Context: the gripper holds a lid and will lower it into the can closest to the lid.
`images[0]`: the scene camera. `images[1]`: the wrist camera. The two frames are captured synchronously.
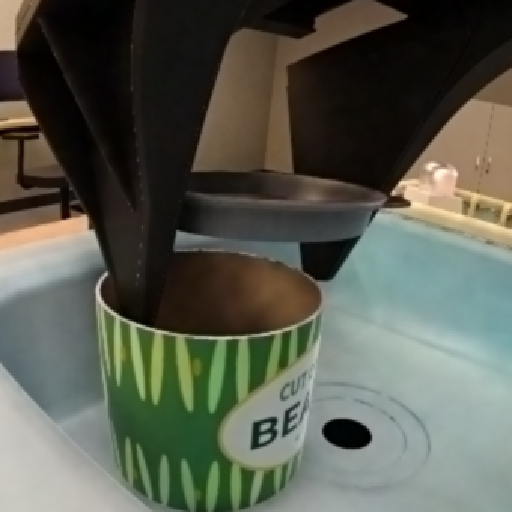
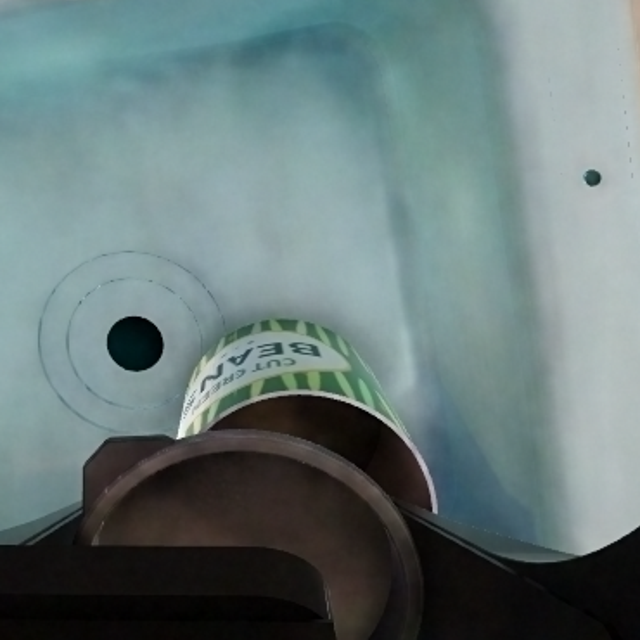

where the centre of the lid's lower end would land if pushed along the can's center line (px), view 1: (254, 279)
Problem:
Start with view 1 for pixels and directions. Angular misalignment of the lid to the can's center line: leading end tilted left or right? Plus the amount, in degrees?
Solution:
right, 1°
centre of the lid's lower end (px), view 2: (242, 562)
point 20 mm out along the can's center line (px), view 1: (215, 211)
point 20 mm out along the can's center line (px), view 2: (310, 581)
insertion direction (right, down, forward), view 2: [0.03, -0.14, 0.99]
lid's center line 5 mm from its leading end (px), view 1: (261, 198)
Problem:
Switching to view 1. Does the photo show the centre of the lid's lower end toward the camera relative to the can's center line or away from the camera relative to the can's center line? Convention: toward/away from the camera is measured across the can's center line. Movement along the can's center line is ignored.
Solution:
away
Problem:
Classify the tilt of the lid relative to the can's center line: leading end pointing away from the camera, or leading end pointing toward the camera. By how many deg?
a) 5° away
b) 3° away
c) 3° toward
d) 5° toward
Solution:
c
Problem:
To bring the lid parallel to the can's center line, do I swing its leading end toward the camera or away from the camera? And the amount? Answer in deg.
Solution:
away, 3°
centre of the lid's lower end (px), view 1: (260, 216)
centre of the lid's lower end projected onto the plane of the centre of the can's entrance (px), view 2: (241, 509)
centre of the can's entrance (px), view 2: (299, 519)
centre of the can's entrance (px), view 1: (211, 284)
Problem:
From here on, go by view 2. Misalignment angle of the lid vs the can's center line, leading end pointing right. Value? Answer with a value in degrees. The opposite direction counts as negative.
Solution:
1
